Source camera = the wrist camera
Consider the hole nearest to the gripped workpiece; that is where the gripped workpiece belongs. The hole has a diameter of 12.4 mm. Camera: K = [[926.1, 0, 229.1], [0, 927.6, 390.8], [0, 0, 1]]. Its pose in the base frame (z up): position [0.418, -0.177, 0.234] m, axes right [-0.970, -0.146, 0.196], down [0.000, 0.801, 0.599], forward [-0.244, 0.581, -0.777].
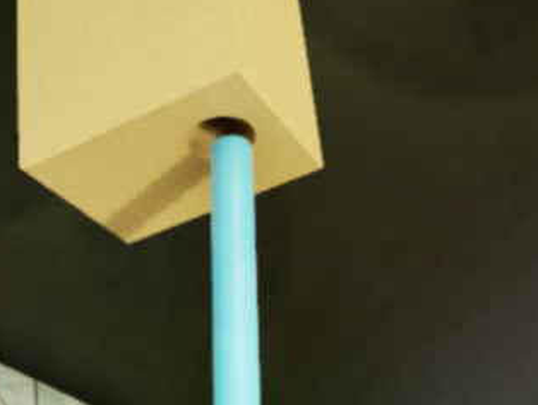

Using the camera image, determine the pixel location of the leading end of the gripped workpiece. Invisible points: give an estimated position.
x=231, y=144

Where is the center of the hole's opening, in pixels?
x=220, y=139

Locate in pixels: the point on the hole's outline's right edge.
x=255, y=135

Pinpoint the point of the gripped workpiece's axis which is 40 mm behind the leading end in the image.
x=235, y=357

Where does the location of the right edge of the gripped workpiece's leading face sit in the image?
x=252, y=143

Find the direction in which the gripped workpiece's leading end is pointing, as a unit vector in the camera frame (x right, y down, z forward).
[-0.02, -0.94, 0.34]

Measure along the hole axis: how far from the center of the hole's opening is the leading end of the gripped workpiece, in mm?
1 mm

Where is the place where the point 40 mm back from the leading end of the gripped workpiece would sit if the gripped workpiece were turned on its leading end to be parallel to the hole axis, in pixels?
x=254, y=354

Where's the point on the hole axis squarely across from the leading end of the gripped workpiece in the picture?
x=221, y=145

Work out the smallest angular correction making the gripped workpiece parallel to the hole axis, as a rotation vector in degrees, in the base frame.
[2, -3, 2]

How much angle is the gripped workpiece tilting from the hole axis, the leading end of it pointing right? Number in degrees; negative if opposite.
4

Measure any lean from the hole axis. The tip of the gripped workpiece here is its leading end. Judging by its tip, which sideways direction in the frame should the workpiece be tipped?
Left

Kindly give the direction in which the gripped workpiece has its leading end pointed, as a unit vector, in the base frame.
[-0.07, -0.55, -0.83]

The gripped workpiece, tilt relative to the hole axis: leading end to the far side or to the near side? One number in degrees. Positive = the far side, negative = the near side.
-1

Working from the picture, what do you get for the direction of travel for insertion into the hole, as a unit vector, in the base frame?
[0.00, -0.52, -0.85]

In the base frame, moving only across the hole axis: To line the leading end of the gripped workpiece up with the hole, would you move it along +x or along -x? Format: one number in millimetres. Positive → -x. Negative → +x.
-2
